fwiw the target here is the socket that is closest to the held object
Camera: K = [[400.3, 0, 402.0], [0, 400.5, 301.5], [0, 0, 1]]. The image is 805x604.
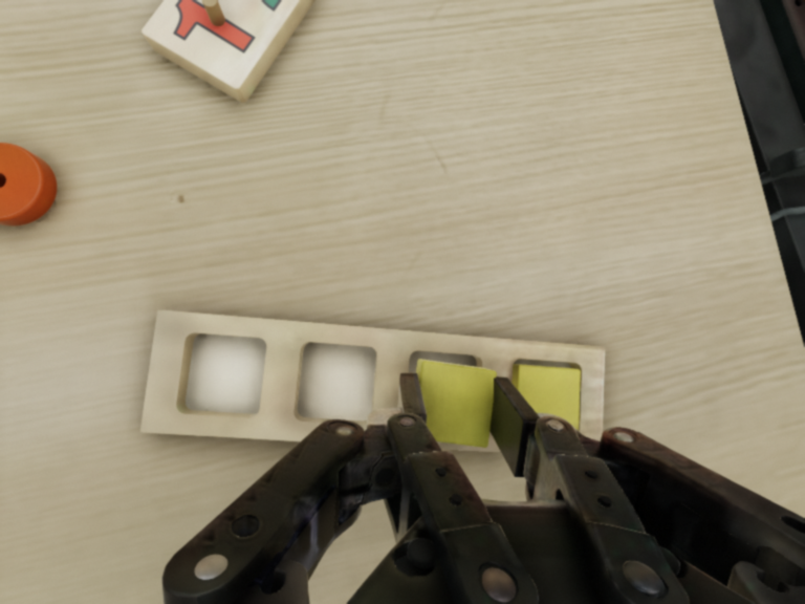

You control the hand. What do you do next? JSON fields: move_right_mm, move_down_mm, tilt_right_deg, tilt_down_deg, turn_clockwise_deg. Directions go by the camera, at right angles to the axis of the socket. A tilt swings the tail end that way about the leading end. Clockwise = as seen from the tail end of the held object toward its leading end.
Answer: {"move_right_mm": 1.7, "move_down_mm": -1.1, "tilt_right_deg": 1, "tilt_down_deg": 0, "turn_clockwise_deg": -3}
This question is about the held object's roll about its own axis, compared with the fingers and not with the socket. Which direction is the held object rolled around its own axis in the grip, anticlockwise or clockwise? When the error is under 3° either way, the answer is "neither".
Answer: Clockwise
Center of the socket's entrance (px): (444, 391)
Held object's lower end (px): (447, 398)
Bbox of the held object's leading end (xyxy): [407, 358, 485, 438]
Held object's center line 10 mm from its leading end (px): (452, 401)
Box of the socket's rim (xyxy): [403, 349, 482, 432]
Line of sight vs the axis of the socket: 13.9°
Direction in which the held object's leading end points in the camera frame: [-0.09, 0.09, 0.99]
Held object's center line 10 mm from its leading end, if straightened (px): (452, 401)
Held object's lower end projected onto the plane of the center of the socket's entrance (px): (440, 393)
